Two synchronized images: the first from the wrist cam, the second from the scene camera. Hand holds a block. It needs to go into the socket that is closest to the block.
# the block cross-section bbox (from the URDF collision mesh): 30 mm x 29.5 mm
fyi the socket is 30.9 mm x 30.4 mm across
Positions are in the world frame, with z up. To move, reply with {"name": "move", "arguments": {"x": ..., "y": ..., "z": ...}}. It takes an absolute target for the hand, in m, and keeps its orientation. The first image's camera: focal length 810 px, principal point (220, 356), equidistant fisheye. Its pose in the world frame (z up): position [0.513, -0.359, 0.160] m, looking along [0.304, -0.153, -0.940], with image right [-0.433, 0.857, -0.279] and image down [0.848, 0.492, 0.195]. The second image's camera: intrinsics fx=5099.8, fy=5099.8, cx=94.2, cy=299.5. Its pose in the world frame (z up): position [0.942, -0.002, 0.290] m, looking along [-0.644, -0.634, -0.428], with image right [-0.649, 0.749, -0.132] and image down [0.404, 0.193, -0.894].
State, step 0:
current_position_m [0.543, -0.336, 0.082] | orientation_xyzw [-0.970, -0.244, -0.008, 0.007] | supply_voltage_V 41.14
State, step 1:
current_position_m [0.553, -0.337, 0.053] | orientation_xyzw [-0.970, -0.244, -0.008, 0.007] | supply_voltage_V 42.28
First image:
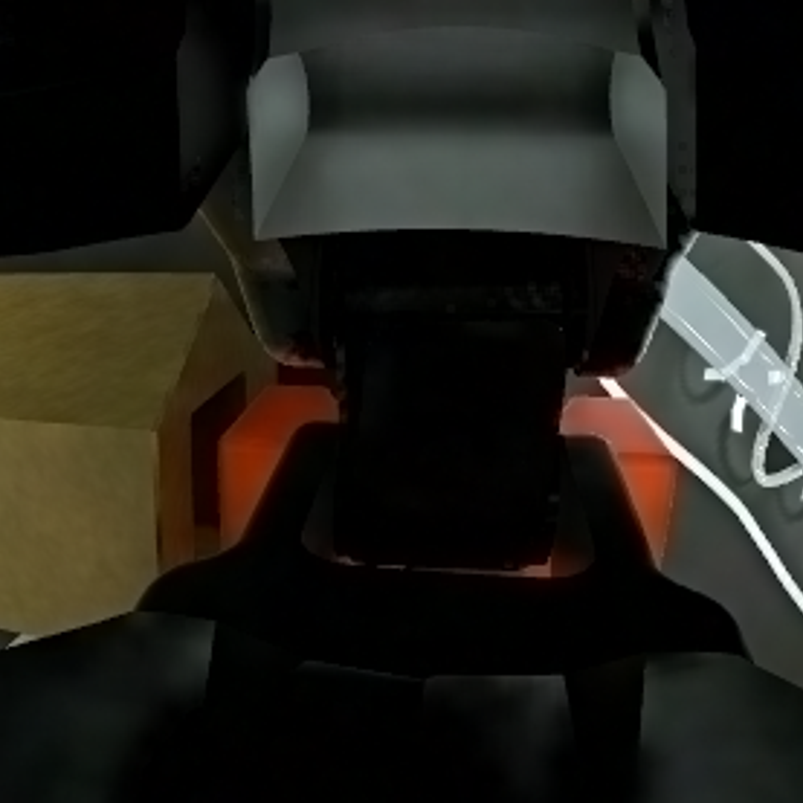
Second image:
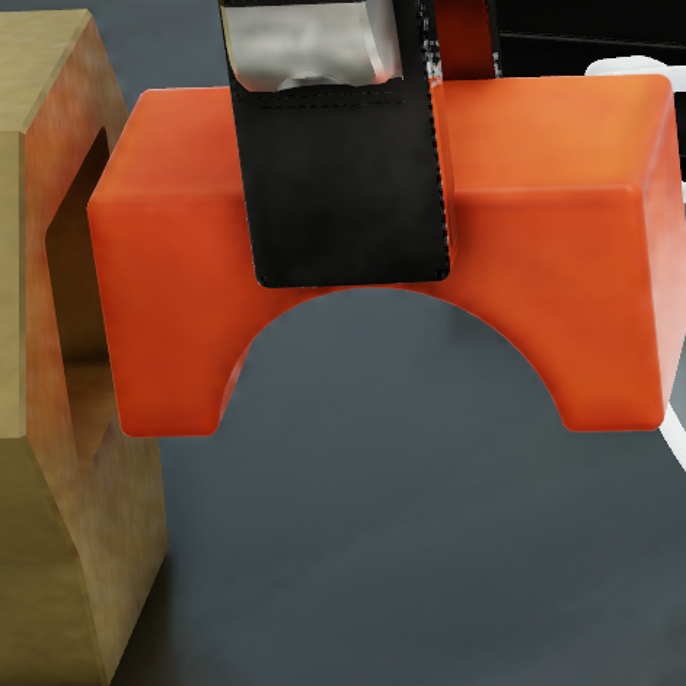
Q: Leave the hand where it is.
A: {"name": "move", "arguments": {"x": 0.553, "y": -0.337, "z": 0.053}}

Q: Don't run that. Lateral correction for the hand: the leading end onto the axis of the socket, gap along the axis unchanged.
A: {"name": "move", "arguments": {"x": 0.552, "y": -0.337, "z": 0.048}}

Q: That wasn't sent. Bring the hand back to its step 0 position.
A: {"name": "move", "arguments": {"x": 0.543, "y": -0.336, "z": 0.082}}

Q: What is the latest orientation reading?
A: [-0.970, -0.244, -0.008, 0.007]
